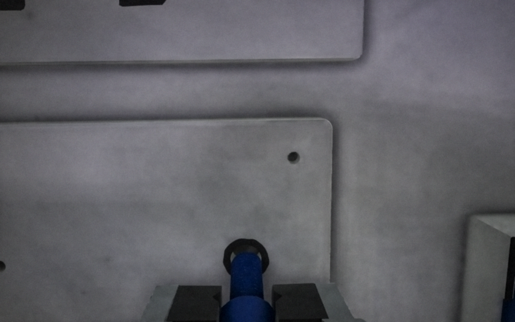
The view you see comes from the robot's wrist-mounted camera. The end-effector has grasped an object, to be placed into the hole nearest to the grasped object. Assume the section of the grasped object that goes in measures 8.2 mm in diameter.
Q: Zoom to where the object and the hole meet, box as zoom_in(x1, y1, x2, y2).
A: zoom_in(180, 212, 290, 322)
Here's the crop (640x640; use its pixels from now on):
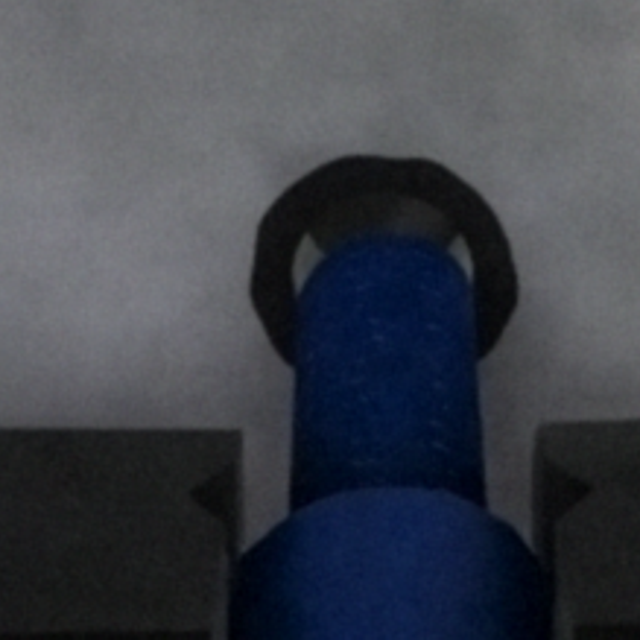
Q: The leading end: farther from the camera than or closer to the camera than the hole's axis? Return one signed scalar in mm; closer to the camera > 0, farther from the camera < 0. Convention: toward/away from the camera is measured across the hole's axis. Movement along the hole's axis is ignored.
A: 0.5
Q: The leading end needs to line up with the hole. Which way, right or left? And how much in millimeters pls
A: 0.2 mm left
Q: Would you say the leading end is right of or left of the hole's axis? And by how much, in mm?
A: 0.2 mm right
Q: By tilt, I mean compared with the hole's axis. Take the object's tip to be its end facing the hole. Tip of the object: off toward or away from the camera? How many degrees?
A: Toward, 11°
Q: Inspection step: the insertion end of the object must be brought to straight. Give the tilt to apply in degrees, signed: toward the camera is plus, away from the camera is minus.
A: -11°
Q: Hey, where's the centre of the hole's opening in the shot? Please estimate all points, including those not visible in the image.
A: [382, 278]
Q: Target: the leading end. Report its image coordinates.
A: [385, 298]
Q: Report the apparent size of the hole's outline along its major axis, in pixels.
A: 181
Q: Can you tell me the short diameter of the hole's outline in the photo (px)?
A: 169
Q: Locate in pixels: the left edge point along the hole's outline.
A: [291, 277]
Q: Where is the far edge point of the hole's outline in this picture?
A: [381, 363]
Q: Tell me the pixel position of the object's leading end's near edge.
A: [386, 223]
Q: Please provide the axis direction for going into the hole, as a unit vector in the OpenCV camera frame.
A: [-0.02, -0.17, 0.99]
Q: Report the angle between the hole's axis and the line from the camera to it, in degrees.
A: 24
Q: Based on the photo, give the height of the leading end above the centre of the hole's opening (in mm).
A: 3.3
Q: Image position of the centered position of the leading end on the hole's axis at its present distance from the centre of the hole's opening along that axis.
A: [382, 308]
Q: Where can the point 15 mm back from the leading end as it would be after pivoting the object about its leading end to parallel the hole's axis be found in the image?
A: [383, 460]
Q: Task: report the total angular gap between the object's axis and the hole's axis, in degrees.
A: 11
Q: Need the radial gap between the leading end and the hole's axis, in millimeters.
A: 0.5
